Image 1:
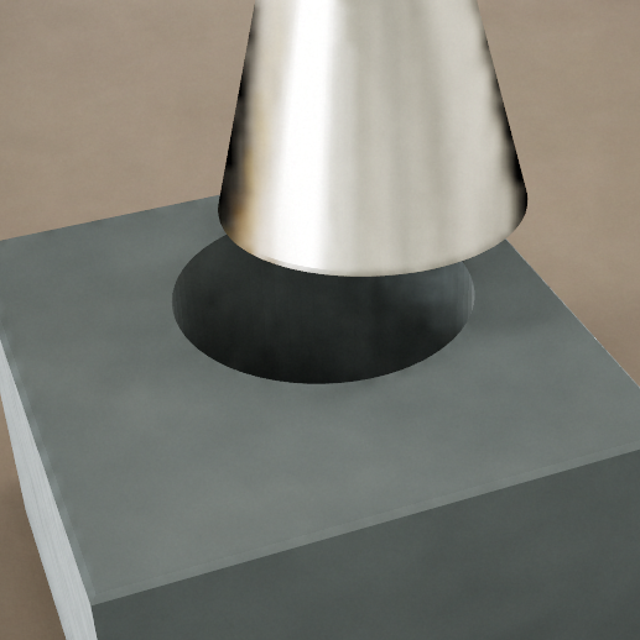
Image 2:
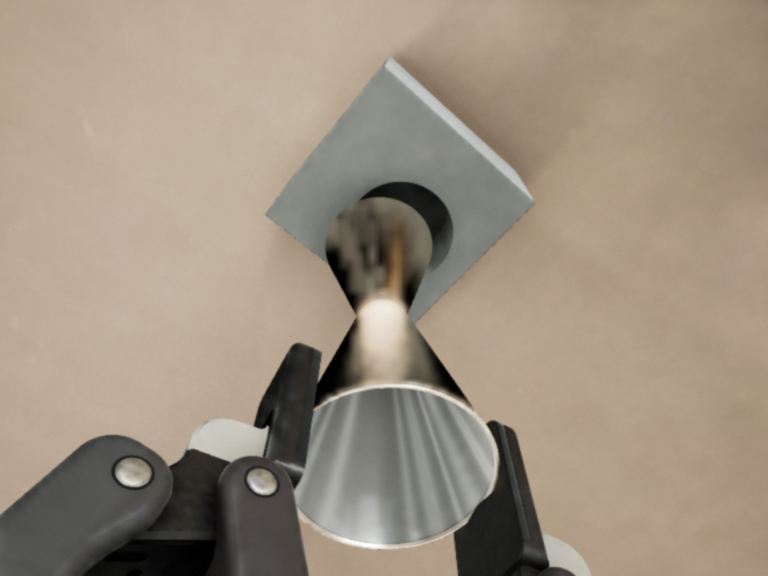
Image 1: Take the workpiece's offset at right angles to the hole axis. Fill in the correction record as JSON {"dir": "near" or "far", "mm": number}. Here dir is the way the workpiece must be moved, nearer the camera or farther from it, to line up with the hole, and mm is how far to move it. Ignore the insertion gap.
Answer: {"dir": "far", "mm": 3.5}

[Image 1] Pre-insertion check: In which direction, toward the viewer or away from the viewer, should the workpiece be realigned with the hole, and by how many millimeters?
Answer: Away from the viewer, 3.5 mm

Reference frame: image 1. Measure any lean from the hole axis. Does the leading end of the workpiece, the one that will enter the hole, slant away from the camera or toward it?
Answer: toward

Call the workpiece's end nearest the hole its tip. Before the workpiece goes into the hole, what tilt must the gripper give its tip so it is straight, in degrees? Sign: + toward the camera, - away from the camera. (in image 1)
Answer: -5.4°

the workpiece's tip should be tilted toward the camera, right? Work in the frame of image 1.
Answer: no

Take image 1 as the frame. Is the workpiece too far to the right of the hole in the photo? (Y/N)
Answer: Y

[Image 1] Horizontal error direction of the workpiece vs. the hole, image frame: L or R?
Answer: R
